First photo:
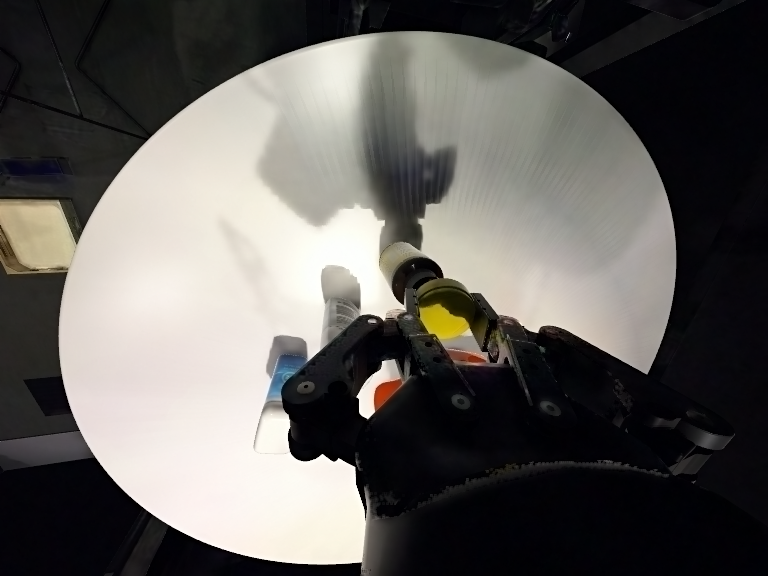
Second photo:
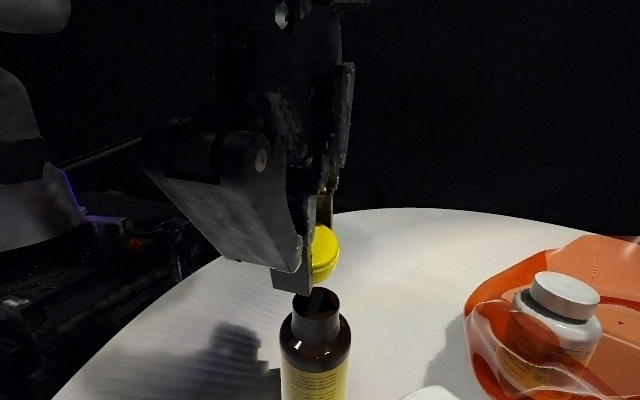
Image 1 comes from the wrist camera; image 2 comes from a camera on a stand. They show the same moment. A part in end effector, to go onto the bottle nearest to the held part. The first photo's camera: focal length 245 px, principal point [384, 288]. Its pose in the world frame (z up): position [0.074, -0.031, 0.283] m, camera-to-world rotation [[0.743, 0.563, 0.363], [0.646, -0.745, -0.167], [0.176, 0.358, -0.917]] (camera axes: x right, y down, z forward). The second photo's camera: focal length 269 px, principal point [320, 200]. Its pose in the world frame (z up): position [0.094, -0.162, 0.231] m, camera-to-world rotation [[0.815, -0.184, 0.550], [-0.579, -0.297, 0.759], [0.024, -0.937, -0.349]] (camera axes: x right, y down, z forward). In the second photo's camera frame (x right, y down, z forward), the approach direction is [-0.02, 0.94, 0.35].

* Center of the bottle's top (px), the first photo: [427, 294]
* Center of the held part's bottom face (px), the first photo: [440, 303]
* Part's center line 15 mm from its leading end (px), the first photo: [444, 317]
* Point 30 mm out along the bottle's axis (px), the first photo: [442, 310]
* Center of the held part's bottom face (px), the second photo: [303, 258]
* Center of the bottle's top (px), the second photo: [316, 301]
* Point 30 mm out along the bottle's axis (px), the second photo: [317, 262]
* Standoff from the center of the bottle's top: 34 mm
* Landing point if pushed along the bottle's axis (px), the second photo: [303, 303]
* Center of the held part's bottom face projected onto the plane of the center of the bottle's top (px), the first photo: [424, 286]
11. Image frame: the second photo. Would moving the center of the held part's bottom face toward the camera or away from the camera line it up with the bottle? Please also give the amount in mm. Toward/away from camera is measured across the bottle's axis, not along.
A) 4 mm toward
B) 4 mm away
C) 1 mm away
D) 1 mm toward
C
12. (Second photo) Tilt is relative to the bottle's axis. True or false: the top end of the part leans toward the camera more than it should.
True
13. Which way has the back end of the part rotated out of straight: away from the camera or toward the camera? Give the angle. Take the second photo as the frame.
Toward the camera, 15°
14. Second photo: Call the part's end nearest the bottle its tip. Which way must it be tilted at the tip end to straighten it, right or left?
right
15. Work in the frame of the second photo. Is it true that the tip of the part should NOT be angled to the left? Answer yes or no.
yes
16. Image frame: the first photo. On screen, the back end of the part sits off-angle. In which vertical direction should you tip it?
Up
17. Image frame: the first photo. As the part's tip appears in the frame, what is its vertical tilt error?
Tip tilted up
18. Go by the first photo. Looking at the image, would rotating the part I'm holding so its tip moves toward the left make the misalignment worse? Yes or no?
No
